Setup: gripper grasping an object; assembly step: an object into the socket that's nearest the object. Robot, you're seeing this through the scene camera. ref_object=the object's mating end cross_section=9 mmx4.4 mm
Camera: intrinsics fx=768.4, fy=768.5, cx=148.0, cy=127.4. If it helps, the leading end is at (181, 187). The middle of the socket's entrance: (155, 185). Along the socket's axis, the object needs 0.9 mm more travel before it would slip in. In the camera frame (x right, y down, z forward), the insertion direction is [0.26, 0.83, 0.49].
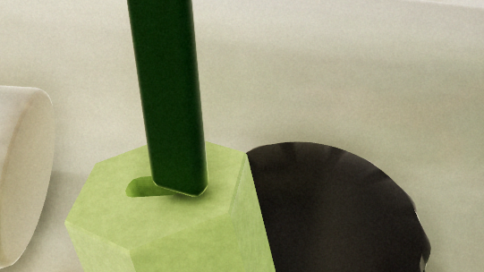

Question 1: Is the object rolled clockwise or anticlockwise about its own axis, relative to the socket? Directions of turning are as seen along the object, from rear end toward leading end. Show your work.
Across its leading end, its midline runs from (156, 180) to (206, 194)
Matched to the socket, that would run from (153, 185) to (209, 189)
So it's rolled about 17° clockwise
So: Clockwise

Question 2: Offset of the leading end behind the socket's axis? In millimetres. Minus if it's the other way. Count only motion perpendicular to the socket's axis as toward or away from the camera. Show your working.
Leading end at (181, 187), socket at (155, 185)
Gap along the axis ≈ 0.9 mm
Pushed straight in, it lands at (182, 191)
Its miss has a component of 13.3 px toward the viewer
Scale that way ≈ 3.53 px/mm
Offset = 13.3 / 3.53 = 3.8 mm
So: -3.8

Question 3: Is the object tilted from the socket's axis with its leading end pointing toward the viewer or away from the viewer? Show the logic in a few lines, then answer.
If it were straight, the object would be seen about 56° from end-on
It's seen about 52° from end-on
Its rear end leans 56 - 52 = 4° toward the viewer, so its leading end points away from the viewer
So: Away

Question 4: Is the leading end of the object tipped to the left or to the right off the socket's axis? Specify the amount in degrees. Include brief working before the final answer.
Leading end at (181, 187)
20 mm back along its center line: (168, 75)
If it were straight, that would be at (147, 75)
The difference has a component of 19.7 px to the right
At about 7.05 px/mm, that's 19.7 / 7.05 = 2.8 mm
Its rear end leans asin(2.8 / 20) = 8° that way, so its leading end points to the left
So: Left, 8°

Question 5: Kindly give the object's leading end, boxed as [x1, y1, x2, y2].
[153, 174, 209, 200]

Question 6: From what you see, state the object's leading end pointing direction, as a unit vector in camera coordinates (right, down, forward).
[0.11, 0.83, 0.55]

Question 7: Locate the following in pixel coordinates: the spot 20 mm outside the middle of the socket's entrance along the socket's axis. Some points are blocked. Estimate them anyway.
(120, 77)

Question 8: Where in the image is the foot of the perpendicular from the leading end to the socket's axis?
(154, 181)
